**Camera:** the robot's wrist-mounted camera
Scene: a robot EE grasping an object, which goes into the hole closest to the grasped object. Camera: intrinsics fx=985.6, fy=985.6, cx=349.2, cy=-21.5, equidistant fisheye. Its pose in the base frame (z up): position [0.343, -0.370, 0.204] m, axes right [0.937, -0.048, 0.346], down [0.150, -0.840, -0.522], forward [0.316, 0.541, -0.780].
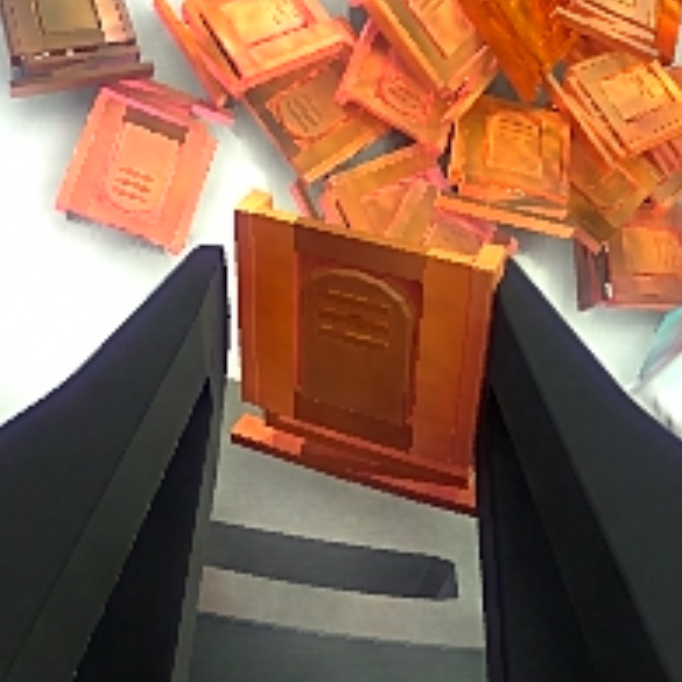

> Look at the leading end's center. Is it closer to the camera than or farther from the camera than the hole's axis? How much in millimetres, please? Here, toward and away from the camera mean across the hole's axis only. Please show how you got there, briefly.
Leading end at [356, 471], hole at [325, 563]
Gap along the axis ≈ 16.4 mm
Pushed straight in, it lands at [325, 550]
Its miss has a component of 12.0 px farther from the camera
Scale that way ≈ 5.52 px/mm
Offset = 12.0 / 5.52 = 2.2 mm
=> farther, 2.2 mm
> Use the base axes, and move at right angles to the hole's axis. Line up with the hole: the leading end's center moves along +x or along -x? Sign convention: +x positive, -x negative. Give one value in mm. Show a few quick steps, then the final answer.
Move right ≈ 0.7 mm, along [0.87, -0.39, 0.30]
Move farther from the camera ≈ -2.2 mm, along [0.50, 0.69, -0.53]
x: 0.7 × 0.87 + -2.2 × 0.5 = -0.5 mm
=> -0.5
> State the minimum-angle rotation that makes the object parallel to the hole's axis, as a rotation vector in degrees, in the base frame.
[3, 10, -8]
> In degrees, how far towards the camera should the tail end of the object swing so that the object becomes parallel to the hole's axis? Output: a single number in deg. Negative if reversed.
-4
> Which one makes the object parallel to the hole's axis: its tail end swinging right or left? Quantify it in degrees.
right, 12°
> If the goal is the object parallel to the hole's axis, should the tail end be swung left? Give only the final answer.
no
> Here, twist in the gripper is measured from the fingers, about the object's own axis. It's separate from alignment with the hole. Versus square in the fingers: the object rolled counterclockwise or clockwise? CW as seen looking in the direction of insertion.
clockwise
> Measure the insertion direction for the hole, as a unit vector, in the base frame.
[0.00, -0.61, -0.79]
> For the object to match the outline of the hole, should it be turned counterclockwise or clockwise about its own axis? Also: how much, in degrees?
counterclockwise, 23°
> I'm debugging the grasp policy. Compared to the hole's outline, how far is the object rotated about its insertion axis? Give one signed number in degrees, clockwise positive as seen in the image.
23°
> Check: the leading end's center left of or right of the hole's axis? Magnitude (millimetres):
left, 0.7 mm
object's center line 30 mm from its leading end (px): [364, 276]
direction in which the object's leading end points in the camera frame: [-0.02, 0.95, 0.30]
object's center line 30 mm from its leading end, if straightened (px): [426, 282]
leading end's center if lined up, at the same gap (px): [357, 484]
